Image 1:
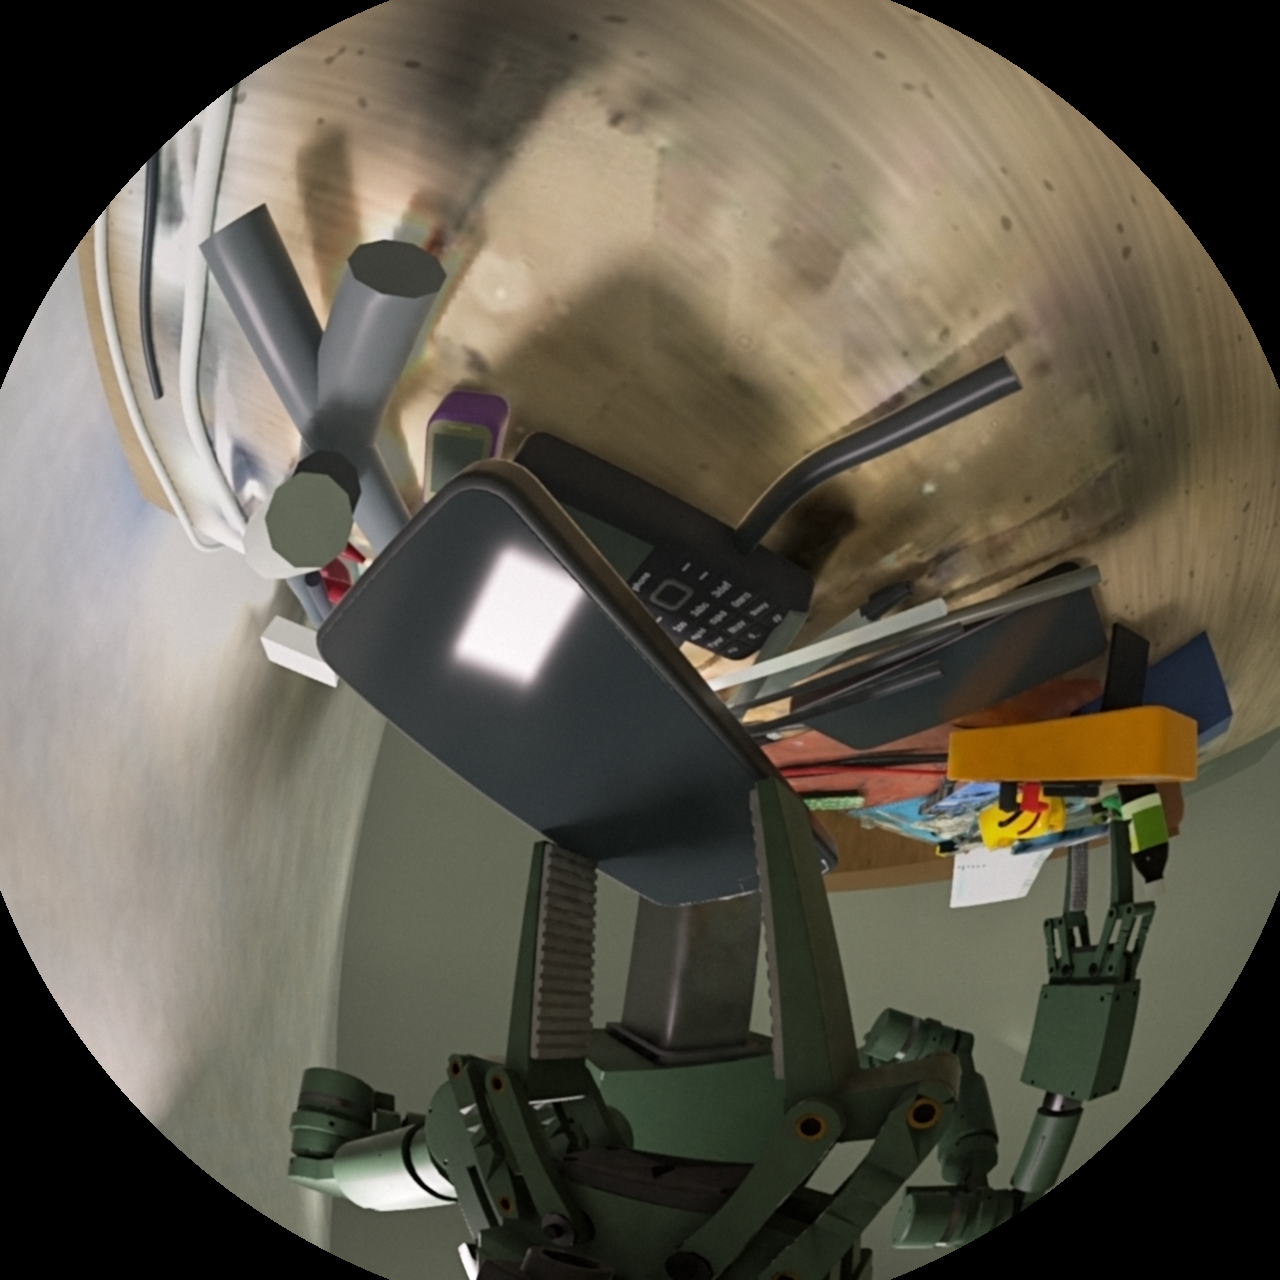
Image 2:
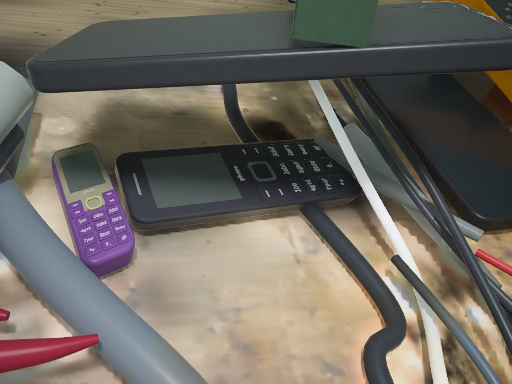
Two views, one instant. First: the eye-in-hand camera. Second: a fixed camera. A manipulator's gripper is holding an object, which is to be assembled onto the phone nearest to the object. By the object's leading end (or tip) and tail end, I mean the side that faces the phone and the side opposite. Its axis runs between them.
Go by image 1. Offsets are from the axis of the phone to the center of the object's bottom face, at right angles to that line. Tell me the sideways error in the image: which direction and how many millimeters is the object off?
Right, 2 mm
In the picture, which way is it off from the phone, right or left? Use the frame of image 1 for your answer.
right
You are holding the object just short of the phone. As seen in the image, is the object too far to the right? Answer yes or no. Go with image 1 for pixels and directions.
Yes
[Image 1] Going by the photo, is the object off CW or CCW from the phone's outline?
It's off 22° CW.
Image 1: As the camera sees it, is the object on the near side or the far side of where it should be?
the far side
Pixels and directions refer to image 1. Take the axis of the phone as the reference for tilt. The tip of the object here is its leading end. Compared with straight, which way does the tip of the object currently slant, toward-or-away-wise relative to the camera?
Away from the camera
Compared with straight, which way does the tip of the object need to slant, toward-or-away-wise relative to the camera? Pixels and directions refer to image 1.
Toward the camera
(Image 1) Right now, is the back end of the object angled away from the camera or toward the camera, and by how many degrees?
Toward the camera, 19 degrees
